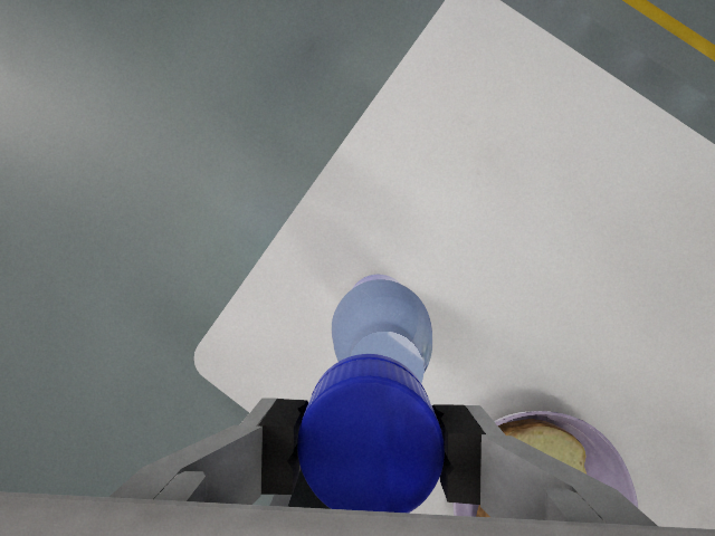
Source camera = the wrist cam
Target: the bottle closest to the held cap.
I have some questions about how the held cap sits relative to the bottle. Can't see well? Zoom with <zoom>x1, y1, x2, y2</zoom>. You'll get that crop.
<zoom>260, 260, 500, 500</zoom>
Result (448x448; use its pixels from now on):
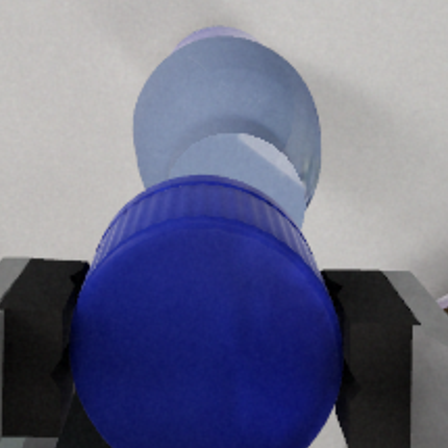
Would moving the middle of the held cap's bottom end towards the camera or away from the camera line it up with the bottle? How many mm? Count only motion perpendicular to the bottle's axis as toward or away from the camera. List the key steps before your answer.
Leading end at (203, 285), bottle at (234, 201)
Gap along the axis ≈ 32.6 mm
Pushed straight on, it lands at (204, 210)
Its miss has a component of 6.6 px away from the camera
Scale that way ≈ 4.02 px/mm
Offset = 6.6 / 4.02 = 1.6 mm
Answer: towards, 1.6 mm
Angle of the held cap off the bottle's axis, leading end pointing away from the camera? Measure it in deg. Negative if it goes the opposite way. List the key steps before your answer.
Leading end at (203, 285)
10 mm back along its center line: (203, 321)
If it were straight, that would be at (203, 322)
The difference has a component of 1.0 px towards the camera
At about 6.28 px/mm, that's 1.0 / 6.28 = 0.2 mm
Its rear end leans asin(0.2 / 10) = 1° that way, so its leading end points away from the camera
Answer: 1
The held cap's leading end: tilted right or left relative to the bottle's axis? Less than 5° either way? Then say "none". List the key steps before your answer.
Leading end at (203, 285)
10 mm back along its center line: (203, 321)
If it were straight, that would be at (203, 322)
The difference has a component of 0.4 px right
At about 6.29 px/mm, that's 0.4 / 6.29 = 0.1 mm
Its rear end leans asin(0.1 / 10) = 1° that way, so its leading end points left
Answer: none
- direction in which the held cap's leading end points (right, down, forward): [0.05, 0.01, 1.00]
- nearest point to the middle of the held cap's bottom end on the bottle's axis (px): (246, 275)
